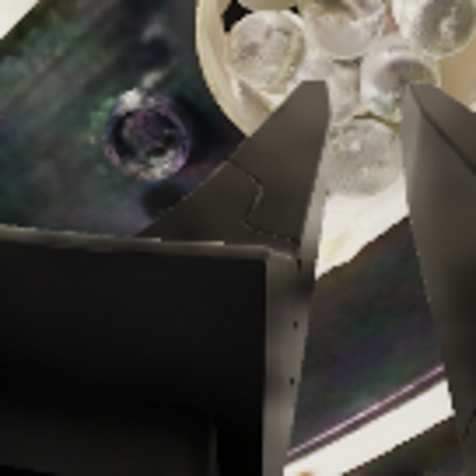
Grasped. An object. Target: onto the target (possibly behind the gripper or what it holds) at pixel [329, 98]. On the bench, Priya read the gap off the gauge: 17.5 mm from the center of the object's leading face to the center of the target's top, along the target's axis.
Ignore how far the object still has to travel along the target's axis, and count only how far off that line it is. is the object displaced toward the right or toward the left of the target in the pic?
toward the right

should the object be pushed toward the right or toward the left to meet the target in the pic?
toward the left

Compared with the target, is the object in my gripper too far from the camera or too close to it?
It's too far from the camera.

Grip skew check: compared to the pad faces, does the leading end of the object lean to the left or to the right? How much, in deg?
Unclear from this view: somewhere between 21° left and 11° right. A closer look or another angle would help.

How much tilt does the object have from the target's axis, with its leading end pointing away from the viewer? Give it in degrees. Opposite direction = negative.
-2

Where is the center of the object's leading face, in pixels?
[359, 157]

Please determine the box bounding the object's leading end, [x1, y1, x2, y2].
[313, 118, 404, 193]

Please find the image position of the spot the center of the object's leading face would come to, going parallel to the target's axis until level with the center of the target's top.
[344, 111]

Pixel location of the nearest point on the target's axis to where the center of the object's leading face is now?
[341, 143]

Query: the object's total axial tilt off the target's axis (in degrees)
5°
